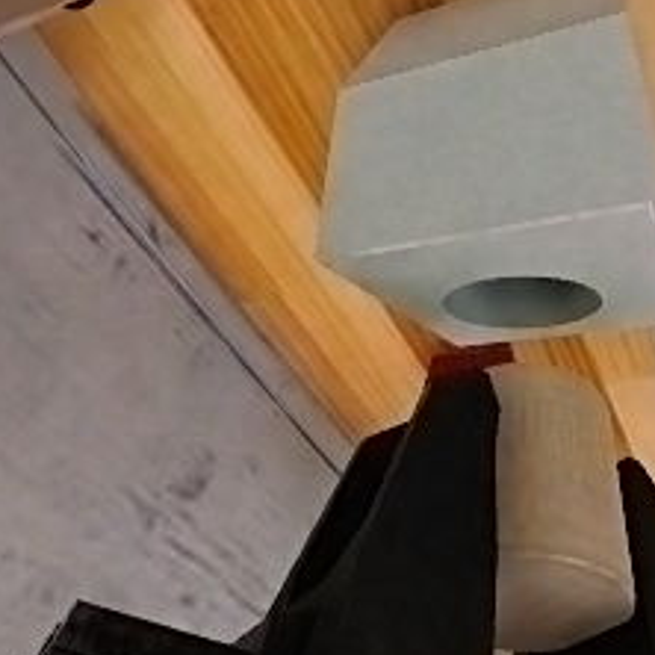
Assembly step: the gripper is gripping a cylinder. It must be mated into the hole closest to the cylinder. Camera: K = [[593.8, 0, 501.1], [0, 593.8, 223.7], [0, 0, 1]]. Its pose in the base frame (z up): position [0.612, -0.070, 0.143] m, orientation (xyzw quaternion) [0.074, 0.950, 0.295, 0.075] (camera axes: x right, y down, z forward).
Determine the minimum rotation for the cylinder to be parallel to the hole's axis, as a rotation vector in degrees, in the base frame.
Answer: [-28, 4, -2]
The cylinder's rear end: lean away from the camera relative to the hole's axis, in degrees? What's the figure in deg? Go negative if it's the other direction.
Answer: -28
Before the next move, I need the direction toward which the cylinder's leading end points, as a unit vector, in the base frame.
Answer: [0.07, -0.02, -1.00]
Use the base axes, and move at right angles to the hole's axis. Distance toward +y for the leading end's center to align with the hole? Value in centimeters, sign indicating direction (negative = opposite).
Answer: -0.02
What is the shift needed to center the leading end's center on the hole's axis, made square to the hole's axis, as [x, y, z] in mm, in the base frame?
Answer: [-0.1, -0.2, 0.1]
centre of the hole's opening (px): [522, 305]
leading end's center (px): [523, 417]
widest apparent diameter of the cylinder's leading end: 168 px
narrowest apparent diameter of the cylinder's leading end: 106 px
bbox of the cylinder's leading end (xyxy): [439, 360, 608, 466]
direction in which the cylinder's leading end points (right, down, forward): [0.03, -0.58, 0.81]
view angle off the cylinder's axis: 53°
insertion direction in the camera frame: [0.00, -0.89, 0.45]
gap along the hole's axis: 2.02 cm
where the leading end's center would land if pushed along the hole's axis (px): [521, 306]
